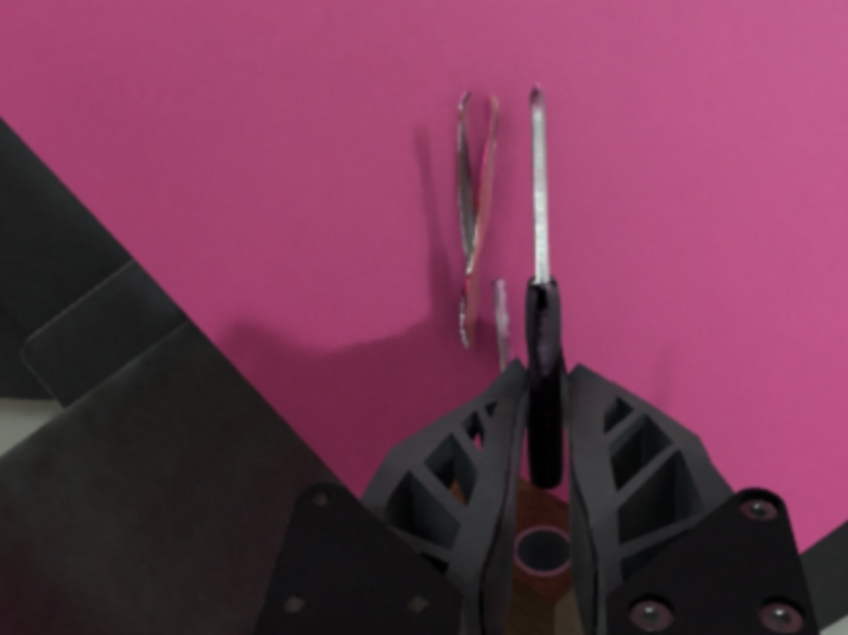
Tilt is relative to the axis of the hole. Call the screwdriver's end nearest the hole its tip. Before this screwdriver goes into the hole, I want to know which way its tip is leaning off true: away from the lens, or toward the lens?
Toward the lens
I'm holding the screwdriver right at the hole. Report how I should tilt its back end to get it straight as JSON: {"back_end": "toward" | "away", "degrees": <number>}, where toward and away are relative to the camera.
{"back_end": "toward", "degrees": 5}
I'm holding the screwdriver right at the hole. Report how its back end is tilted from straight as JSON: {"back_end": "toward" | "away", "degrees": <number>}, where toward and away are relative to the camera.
{"back_end": "away", "degrees": 5}
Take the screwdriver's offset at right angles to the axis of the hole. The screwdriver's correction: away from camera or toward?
Away from the camera.
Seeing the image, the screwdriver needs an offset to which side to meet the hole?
The left
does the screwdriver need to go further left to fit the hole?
yes
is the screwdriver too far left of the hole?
no
